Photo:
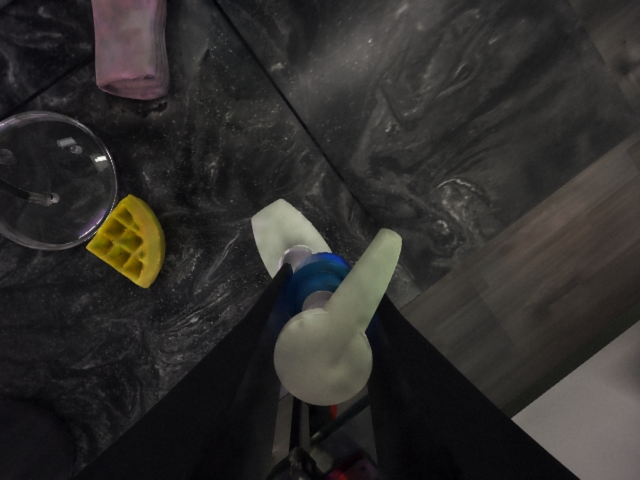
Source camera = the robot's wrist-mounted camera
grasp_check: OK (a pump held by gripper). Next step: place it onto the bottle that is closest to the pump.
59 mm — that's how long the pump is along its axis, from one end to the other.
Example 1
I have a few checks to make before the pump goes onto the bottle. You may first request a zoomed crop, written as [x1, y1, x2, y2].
[200, 190, 390, 380]
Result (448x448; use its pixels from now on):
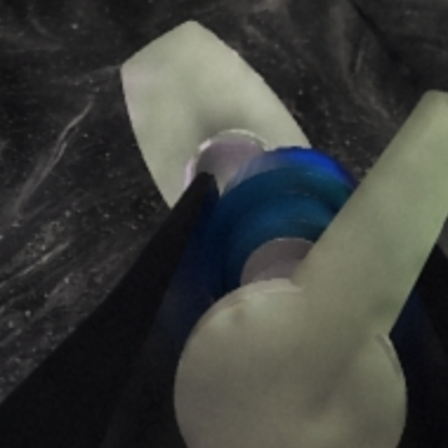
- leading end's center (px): [292, 218]
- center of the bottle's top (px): [233, 181]
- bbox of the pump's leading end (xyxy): [217, 145, 367, 289]
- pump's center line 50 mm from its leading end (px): [291, 351]
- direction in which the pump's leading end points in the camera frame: [0.02, -0.10, 0.99]
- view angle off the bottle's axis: 10°
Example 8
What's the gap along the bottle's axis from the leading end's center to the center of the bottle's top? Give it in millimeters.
Hard to tell when looking along the axis: probably 31 to 47 mm. A look from the side would help.
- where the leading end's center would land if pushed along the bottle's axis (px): [284, 188]
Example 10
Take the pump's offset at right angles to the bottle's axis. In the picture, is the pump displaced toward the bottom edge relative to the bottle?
Yes
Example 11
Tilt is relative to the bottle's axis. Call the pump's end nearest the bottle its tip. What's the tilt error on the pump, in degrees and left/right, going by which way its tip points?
4° right
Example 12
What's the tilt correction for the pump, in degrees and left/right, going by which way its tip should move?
4° left
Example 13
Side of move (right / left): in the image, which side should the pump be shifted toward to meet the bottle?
Left
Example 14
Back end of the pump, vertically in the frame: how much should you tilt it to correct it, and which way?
3°, up
